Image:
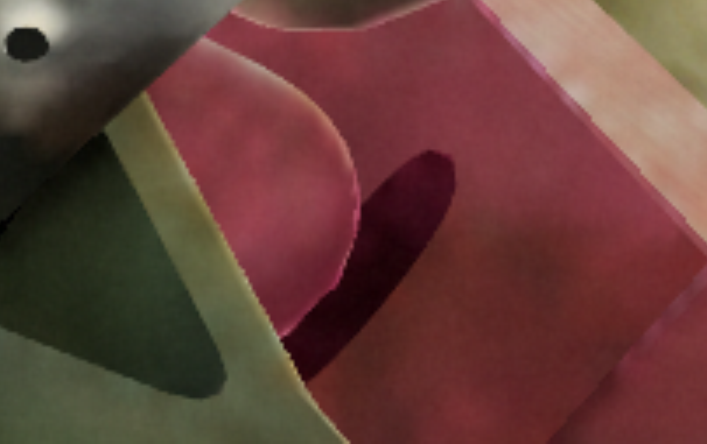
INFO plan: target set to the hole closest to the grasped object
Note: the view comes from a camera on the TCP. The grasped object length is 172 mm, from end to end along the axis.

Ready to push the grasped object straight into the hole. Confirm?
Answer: Not yet. Tilt the grasped object's tail end 4° down in the image and 7° closer to the camera, pivoting on its leading end. Move the grasped object 2.2 mm up in the image and 8.5 mm farther from the camera. Then slide it straight in.
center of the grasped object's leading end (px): (325, 293)
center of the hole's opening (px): (355, 272)
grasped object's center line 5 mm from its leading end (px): (267, 260)
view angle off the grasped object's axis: 57°
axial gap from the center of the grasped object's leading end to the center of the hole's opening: 8.8 mm
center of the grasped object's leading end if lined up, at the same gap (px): (266, 230)
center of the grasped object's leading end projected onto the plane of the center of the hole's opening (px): (418, 337)
